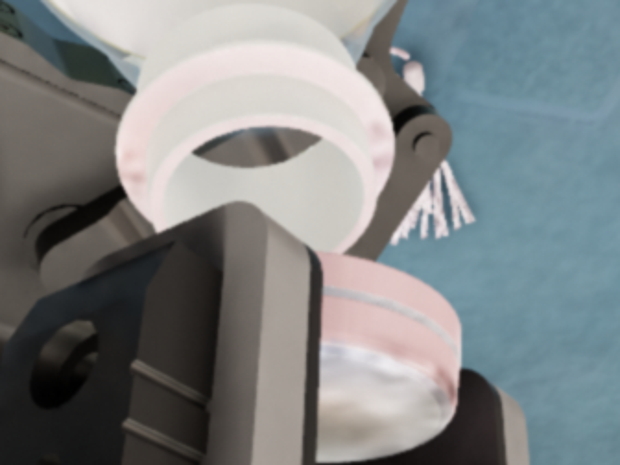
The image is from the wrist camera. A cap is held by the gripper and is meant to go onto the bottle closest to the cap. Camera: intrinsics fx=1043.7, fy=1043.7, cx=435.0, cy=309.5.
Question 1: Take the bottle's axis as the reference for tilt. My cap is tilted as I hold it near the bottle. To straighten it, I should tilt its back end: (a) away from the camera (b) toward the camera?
b
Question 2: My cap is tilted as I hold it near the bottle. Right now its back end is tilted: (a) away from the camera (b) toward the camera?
a
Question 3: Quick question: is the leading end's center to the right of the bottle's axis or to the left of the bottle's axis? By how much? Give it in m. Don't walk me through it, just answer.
0.0025 m right
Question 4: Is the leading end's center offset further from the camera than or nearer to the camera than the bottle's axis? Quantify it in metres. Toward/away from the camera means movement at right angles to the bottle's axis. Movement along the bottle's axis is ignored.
0.0038 m nearer
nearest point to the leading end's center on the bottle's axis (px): (288, 358)
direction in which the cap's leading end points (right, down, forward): [0.02, -0.87, 0.49]
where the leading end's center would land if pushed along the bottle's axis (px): (285, 176)
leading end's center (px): (311, 329)
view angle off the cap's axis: 62.3°
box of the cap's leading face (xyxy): [157, 248, 461, 392]
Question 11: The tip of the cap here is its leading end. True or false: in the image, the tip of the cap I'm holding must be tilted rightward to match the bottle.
False
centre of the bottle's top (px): (266, 205)
